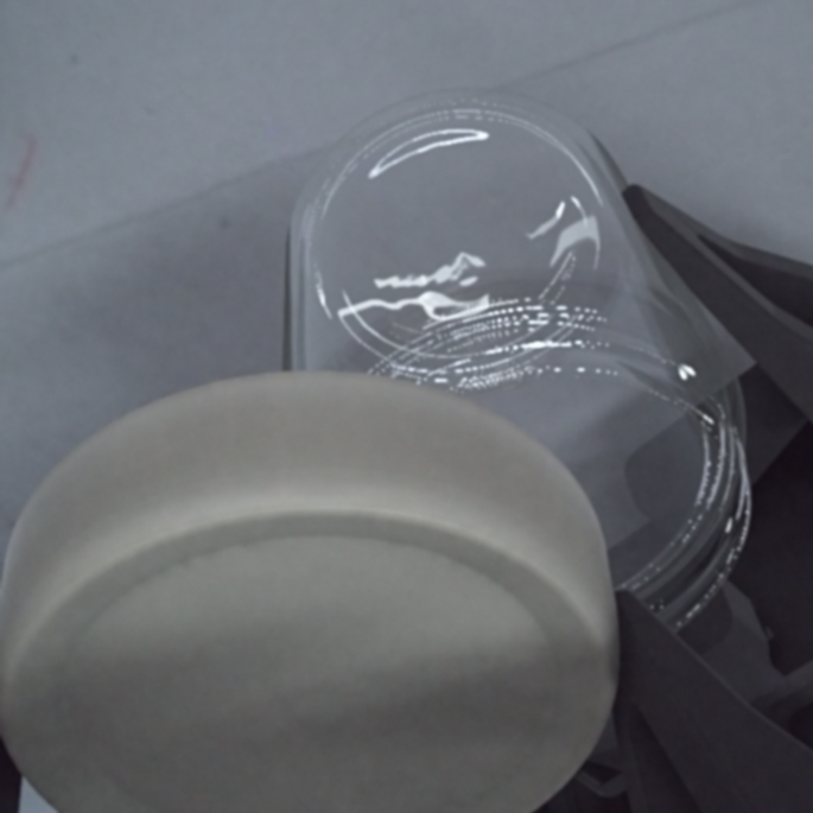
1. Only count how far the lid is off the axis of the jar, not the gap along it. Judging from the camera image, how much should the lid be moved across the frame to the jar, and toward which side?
34.7 mm toward the right
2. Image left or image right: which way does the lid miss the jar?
Image left
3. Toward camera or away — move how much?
13.2 mm away from the camera.
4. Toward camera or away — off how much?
13.2 mm toward the camera.
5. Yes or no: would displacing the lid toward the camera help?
No
